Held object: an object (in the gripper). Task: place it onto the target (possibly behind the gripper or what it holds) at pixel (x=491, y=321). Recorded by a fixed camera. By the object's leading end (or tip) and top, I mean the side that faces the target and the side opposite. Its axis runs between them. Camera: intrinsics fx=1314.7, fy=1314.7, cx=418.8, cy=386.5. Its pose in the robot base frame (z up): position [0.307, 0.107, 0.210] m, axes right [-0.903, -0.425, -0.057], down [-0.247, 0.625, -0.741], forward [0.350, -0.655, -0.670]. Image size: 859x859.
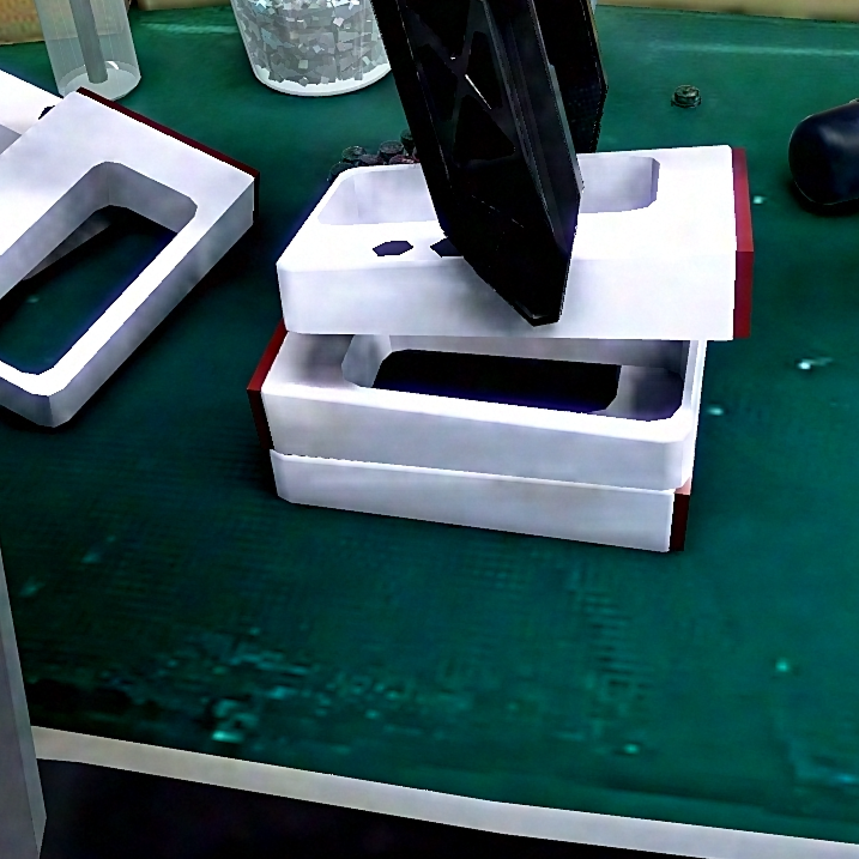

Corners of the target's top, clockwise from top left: (330, 223), (714, 259), (691, 443), (249, 388)
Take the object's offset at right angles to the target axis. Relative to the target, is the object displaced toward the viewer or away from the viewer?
Away from the viewer
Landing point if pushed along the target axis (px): (523, 315)
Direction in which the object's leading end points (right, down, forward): [0.07, 0.88, 0.47]
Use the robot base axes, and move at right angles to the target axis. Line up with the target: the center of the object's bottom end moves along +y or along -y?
+y
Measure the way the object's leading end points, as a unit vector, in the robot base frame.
[-0.12, 0.21, -0.97]
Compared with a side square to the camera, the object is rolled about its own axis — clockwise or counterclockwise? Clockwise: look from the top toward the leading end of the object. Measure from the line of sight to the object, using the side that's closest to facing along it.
Clockwise
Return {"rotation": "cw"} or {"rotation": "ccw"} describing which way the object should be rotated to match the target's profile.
{"rotation": "cw"}
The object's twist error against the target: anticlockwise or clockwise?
The twist error is anticlockwise.
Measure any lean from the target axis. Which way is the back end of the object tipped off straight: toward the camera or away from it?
The back end is tipped away from the camera.
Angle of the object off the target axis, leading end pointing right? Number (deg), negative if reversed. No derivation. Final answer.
2
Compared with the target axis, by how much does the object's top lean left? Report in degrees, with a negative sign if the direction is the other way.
2
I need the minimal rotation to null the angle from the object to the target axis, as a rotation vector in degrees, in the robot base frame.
[-12, -7, 0]
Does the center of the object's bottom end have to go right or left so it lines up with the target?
Left
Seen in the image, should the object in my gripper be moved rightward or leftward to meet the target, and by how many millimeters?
Leftward, 7.8 mm
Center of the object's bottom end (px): (523, 274)
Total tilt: 14°
